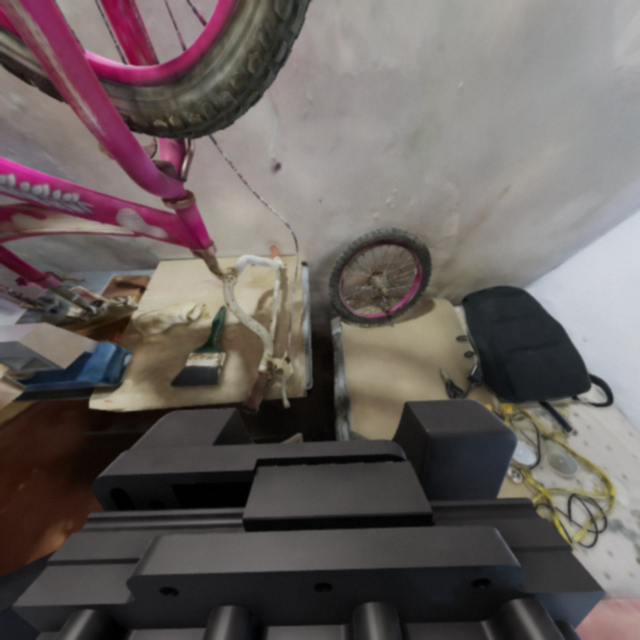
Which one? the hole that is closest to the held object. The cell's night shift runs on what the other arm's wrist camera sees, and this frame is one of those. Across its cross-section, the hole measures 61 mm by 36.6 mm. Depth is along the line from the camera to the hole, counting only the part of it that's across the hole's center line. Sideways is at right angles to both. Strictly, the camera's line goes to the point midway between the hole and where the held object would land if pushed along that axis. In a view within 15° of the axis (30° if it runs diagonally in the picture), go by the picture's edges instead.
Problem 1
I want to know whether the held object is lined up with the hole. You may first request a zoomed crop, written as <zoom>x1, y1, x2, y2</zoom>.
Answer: <zoom>0, 320, 110, 430</zoom>
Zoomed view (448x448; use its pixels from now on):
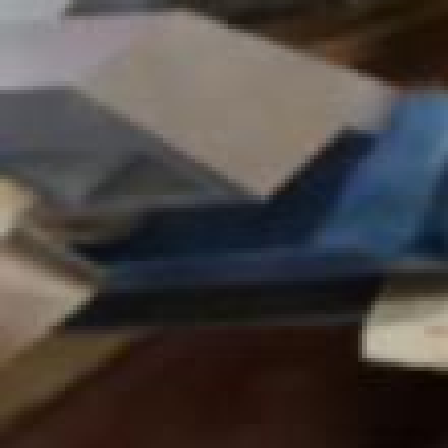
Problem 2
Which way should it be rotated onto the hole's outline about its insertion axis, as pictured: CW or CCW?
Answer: CW
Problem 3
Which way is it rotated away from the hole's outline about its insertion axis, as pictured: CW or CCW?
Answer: CCW
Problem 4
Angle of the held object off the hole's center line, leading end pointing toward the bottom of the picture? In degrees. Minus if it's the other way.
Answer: +5
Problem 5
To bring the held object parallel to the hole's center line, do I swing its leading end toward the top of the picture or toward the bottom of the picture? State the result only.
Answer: Up
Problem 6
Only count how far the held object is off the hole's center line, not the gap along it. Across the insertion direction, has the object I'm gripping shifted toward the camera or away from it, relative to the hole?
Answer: It has shifted toward the camera.
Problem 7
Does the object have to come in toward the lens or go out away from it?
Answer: out
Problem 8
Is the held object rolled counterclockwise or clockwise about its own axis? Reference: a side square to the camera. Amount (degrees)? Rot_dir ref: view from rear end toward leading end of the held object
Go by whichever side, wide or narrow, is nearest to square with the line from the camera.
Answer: Clockwise, 19°
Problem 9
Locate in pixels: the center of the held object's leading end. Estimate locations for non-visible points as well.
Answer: [38, 243]
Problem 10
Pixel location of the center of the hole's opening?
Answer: [105, 174]
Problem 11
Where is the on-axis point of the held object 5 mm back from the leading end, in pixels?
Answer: [23, 253]
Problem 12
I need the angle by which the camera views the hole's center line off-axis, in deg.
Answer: 68°
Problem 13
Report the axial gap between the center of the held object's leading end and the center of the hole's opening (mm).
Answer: 36.4 mm
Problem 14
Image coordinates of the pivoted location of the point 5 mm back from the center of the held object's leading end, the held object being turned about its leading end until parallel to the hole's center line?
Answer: [24, 254]
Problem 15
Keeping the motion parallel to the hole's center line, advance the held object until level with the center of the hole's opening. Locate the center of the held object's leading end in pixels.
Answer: [133, 170]
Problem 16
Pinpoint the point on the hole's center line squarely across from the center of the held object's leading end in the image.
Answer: [8, 247]
